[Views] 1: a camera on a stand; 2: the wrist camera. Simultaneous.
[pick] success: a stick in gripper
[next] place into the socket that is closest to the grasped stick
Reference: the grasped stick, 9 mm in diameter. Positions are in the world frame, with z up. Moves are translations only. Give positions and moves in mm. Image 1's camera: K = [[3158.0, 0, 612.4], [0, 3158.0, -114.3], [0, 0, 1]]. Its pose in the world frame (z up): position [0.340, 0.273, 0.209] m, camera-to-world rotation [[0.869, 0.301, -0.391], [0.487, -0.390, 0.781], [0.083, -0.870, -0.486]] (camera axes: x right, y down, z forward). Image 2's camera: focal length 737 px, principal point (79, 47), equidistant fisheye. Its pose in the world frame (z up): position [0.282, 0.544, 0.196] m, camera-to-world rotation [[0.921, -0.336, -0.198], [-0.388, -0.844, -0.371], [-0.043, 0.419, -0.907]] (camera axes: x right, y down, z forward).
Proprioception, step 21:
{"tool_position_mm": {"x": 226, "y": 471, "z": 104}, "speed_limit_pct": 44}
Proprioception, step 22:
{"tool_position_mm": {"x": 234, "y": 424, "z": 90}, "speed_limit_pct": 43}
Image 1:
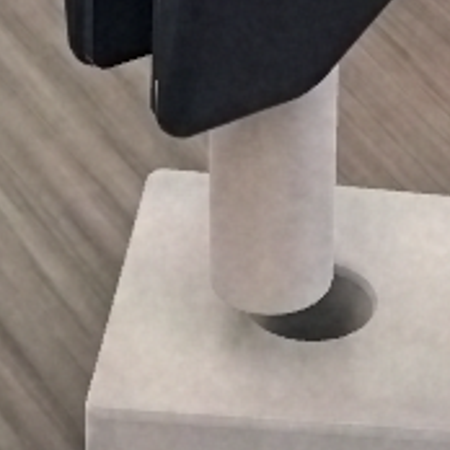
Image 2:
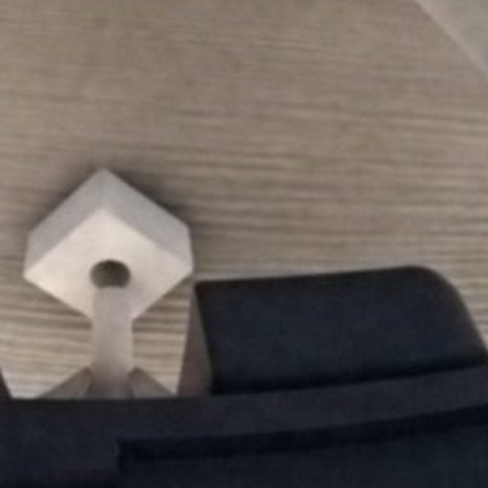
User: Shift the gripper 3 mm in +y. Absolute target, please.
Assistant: {"x": 234, "y": 427, "z": 90}
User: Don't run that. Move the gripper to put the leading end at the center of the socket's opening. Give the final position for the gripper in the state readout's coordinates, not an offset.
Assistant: {"x": 235, "y": 428, "z": 86}
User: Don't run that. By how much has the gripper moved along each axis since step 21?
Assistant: {"x": 8, "y": -47, "z": -14}
